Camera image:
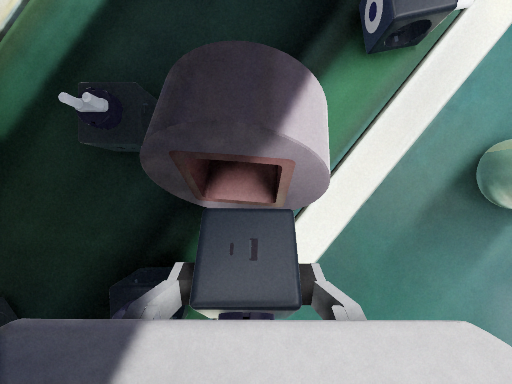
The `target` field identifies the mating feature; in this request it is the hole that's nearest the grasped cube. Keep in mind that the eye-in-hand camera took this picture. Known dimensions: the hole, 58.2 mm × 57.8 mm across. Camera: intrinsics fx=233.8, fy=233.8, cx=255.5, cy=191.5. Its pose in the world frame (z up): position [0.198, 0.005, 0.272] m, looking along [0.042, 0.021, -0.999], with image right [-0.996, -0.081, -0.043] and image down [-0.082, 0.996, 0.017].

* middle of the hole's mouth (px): [236, 184]
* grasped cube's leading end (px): [249, 224]
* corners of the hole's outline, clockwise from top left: [181, 157], [283, 164], [275, 203], [203, 197]
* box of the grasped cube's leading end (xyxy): [204, 205, 292, 239]
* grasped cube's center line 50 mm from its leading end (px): [247, 300]
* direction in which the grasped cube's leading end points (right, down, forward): [0.01, -0.84, 0.54]
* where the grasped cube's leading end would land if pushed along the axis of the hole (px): [252, 197]

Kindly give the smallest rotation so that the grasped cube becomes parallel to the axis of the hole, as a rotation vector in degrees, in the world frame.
[-8, 2, -4]

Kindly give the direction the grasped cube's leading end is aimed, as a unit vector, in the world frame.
[0.08, -0.83, -0.55]

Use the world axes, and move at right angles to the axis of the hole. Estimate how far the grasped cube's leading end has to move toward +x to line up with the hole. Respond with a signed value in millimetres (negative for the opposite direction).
+10

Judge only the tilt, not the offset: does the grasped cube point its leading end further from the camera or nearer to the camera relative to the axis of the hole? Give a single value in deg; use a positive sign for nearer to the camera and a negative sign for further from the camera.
-8

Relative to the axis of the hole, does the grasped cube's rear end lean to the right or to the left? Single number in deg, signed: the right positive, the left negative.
+4

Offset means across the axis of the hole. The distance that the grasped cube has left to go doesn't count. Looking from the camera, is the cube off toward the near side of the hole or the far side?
Far side

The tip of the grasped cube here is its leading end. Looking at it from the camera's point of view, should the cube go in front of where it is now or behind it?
front
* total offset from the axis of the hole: 23 mm
